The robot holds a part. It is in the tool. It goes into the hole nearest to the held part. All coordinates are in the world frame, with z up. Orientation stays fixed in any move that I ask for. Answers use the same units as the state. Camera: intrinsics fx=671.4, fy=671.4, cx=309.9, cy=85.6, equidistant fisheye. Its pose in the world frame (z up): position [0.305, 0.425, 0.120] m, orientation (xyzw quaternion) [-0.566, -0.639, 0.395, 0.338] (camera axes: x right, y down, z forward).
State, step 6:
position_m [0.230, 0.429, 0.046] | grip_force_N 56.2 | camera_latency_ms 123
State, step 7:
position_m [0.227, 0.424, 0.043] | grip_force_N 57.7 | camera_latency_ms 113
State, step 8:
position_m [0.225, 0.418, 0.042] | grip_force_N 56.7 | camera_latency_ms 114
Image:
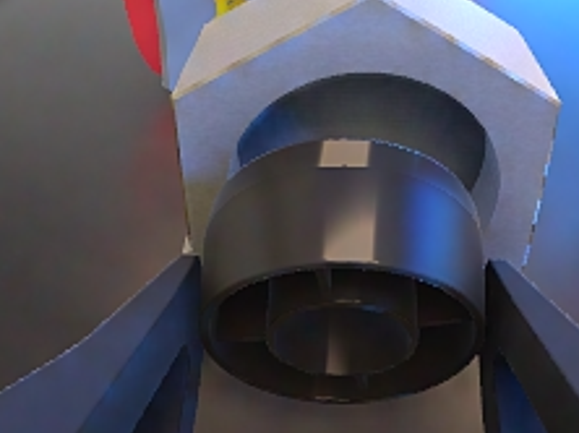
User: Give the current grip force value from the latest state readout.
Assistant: 56.7 N
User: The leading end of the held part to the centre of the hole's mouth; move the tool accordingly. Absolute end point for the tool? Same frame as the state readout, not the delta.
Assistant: [0.220, 0.421, 0.046]
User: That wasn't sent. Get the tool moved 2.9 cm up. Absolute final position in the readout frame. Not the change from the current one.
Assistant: [0.225, 0.418, 0.071]
